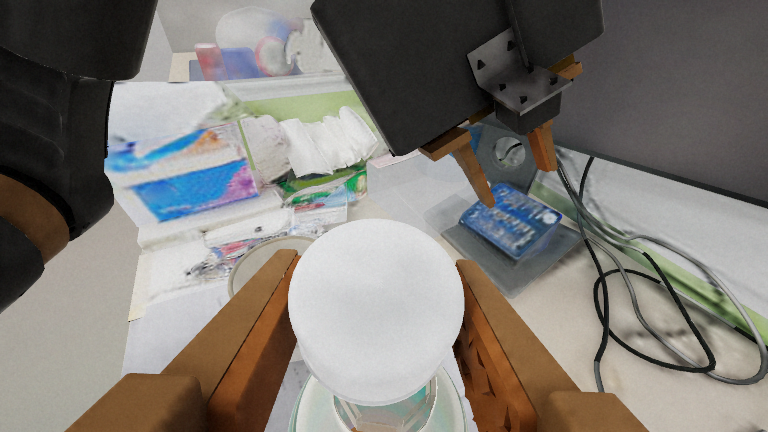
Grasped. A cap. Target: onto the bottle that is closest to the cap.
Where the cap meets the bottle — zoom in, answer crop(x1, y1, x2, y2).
crop(220, 142, 510, 432)
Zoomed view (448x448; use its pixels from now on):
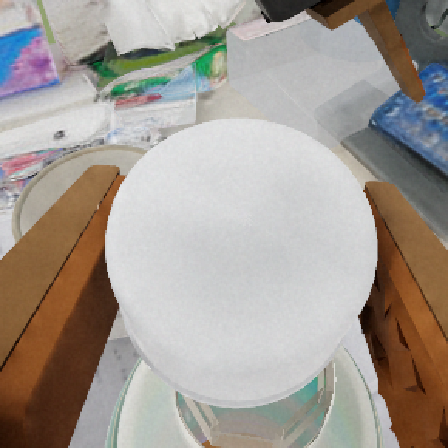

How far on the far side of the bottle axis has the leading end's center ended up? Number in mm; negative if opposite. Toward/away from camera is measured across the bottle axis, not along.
+2

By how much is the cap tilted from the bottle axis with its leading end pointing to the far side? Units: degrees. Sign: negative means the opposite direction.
+9

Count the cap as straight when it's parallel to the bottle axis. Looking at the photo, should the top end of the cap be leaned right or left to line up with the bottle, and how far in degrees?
Left, 2°

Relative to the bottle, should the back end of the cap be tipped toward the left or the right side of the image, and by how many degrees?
Toward the left side, 2 degrees

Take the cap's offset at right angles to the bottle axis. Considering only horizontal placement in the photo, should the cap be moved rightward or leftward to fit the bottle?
It should be moved rightward.

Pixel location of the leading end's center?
(238, 273)

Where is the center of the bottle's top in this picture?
(256, 344)

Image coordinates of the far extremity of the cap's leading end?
(247, 177)

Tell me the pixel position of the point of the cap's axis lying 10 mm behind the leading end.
(241, 241)

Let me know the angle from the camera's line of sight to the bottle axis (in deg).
23°

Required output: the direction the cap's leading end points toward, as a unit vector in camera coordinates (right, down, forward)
[-0.07, 0.65, 0.75]

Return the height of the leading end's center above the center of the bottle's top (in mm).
16 mm

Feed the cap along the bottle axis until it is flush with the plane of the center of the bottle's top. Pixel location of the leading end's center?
(236, 326)
